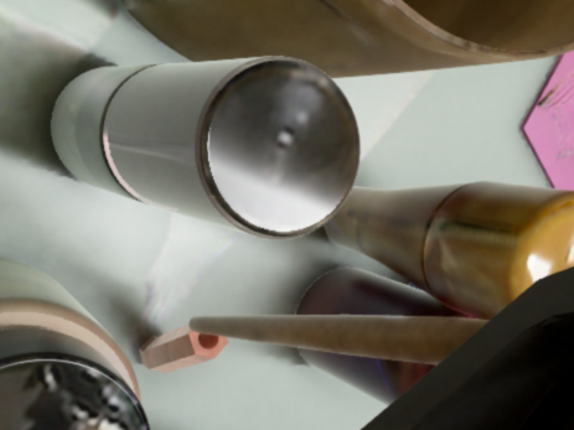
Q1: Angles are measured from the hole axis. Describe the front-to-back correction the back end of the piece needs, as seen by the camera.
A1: Leaning away from the camera
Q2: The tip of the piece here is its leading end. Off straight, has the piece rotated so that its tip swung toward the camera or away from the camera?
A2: Away from the camera
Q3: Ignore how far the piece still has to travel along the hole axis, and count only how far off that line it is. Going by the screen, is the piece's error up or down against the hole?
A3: The error is up on the screen.
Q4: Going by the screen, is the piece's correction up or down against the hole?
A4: The correction is down on the screen.
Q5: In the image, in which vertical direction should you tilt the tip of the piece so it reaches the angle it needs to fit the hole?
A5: Down
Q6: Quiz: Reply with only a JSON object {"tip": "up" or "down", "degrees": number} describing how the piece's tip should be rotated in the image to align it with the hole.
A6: {"tip": "down", "degrees": 8}
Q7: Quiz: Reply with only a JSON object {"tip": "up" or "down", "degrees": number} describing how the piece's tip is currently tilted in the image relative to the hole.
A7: {"tip": "up", "degrees": 8}
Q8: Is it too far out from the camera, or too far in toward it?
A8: Too far in toward the camera, 3 mm.
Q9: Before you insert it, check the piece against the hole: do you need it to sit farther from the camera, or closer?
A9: Farther
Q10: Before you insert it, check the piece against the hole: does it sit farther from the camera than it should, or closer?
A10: Closer
